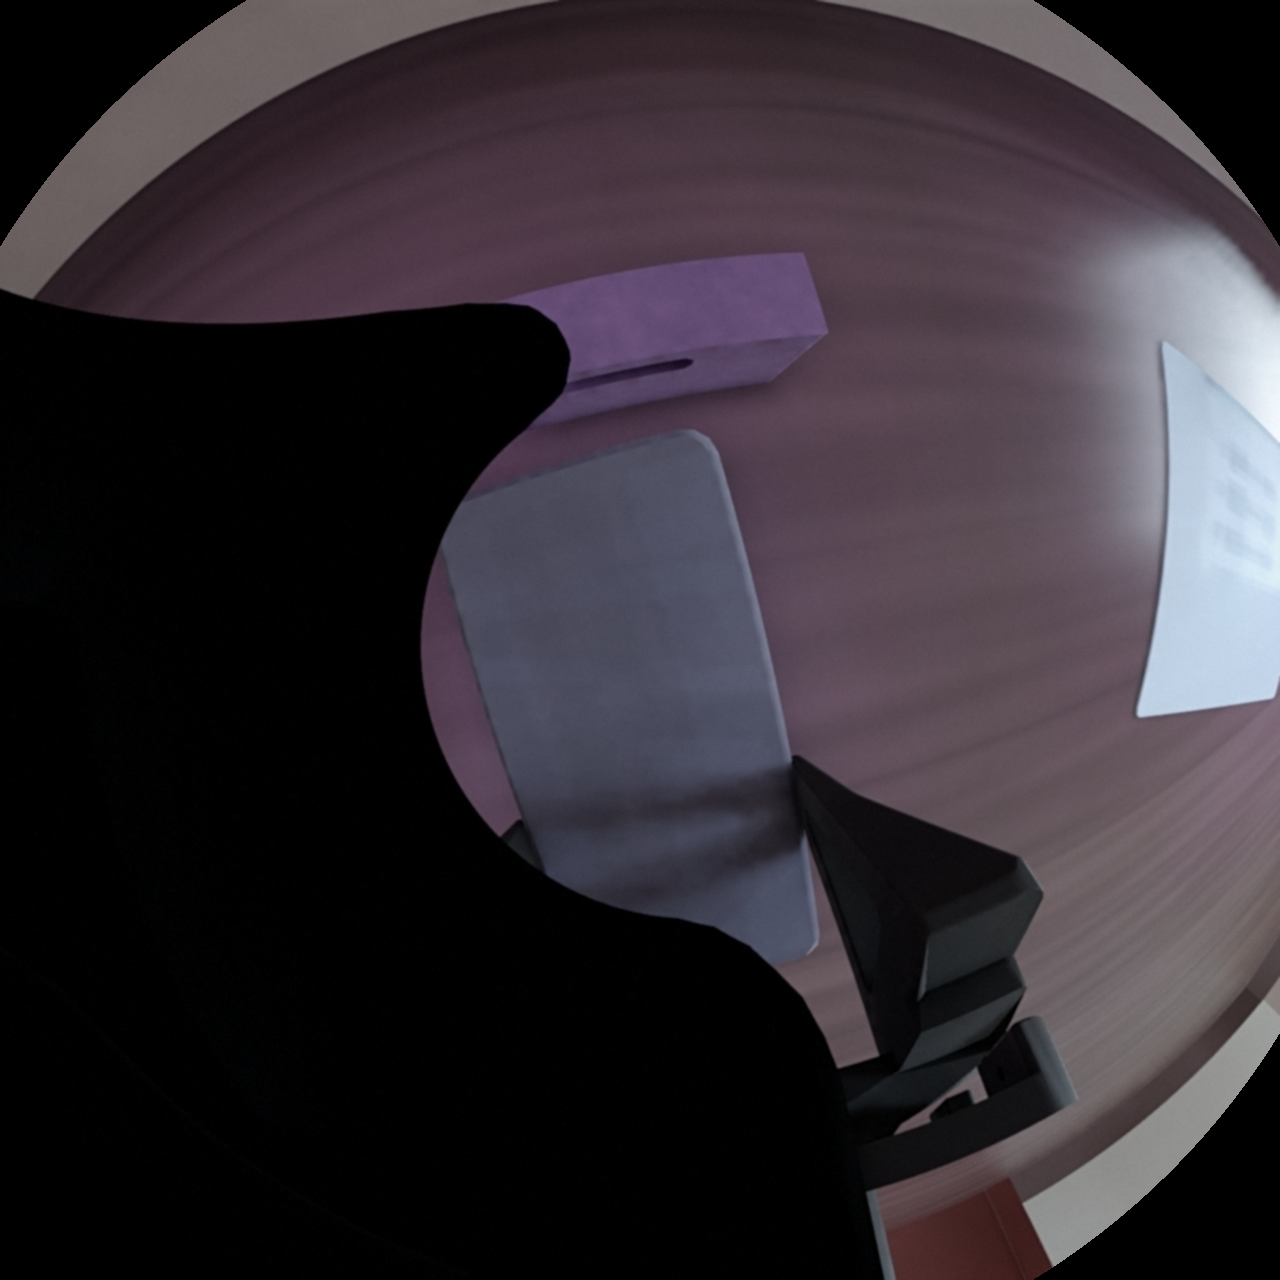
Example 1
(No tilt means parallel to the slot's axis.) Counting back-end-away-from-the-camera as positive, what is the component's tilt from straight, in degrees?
-7 degrees
